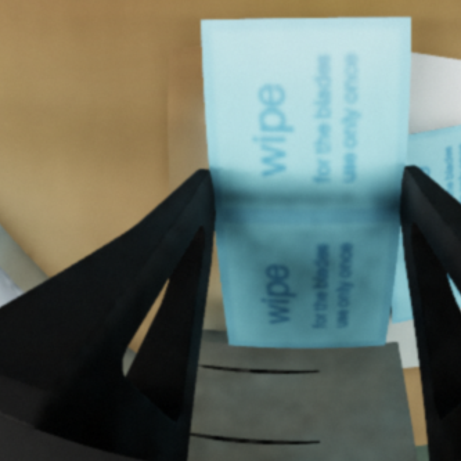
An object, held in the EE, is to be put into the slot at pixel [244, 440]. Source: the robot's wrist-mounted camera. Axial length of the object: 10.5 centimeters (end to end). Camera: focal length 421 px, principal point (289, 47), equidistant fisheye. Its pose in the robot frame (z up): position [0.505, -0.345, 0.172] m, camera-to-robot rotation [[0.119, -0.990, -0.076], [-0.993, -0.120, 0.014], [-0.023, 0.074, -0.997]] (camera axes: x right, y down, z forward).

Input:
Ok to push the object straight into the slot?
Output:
No. Tilt the object's back end 2 degrees left and 10 degrees closer to the camera, pivoting on its leading end. Shift the object 0.0253 m left and 0.0206 m closer to the camera. Then push it straight in.
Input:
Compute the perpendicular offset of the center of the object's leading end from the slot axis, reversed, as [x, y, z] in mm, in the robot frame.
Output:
[-8.4, 20.9, 23.7]
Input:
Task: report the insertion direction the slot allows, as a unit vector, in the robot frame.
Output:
[-0.97, -0.14, -0.22]
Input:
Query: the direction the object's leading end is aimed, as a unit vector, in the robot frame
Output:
[-0.99, -0.13, -0.04]
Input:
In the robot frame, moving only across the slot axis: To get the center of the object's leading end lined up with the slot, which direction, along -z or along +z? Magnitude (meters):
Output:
+z, 0.0237 m
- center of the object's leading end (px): (307, 347)
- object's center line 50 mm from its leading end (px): (307, 224)
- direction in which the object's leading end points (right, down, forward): [0.02, 0.99, 0.12]
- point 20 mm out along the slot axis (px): (237, 421)
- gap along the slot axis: 0.0310 m
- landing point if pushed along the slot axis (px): (307, 387)
